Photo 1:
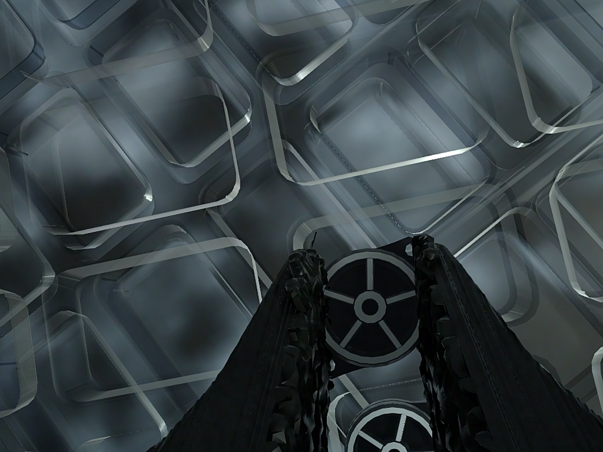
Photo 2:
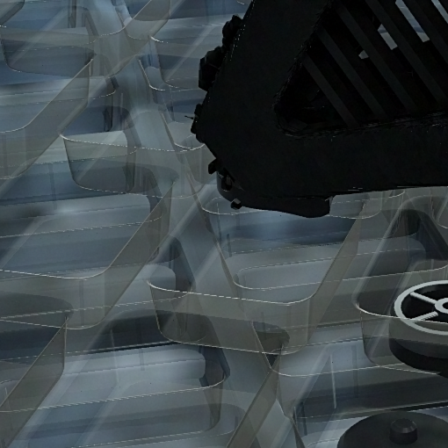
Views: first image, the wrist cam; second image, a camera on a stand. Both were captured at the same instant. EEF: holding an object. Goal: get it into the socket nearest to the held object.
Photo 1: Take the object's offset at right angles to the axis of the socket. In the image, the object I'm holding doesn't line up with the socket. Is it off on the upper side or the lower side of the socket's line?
lower

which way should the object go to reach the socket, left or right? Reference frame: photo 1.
right
